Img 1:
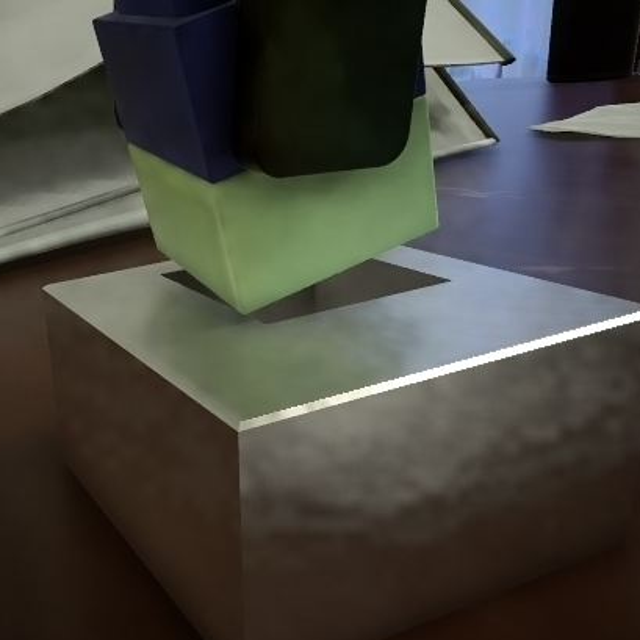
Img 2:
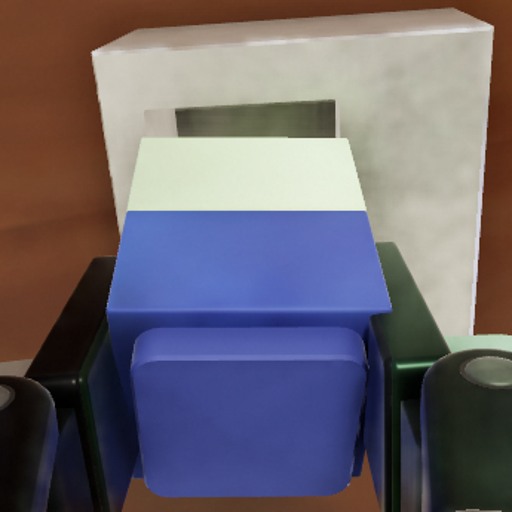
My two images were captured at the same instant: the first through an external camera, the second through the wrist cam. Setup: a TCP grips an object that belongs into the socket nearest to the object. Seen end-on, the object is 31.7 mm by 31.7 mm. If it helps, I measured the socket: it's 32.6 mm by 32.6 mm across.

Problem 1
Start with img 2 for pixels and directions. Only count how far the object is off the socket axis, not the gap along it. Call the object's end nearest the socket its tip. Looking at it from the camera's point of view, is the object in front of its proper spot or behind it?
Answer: behind

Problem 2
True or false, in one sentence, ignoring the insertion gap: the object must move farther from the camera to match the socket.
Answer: False, it must not move farther from the camera.

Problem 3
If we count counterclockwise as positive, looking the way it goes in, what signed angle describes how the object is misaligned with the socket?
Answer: -5°

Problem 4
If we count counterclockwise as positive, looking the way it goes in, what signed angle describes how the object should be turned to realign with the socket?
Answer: 5°

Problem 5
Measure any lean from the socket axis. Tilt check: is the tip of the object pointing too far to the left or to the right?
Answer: left

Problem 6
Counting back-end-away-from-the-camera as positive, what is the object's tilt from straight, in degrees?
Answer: 13 degrees

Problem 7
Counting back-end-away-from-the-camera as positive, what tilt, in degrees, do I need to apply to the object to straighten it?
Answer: -13 degrees

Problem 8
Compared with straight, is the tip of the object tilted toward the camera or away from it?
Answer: The tip is tilted 13° toward the camera.
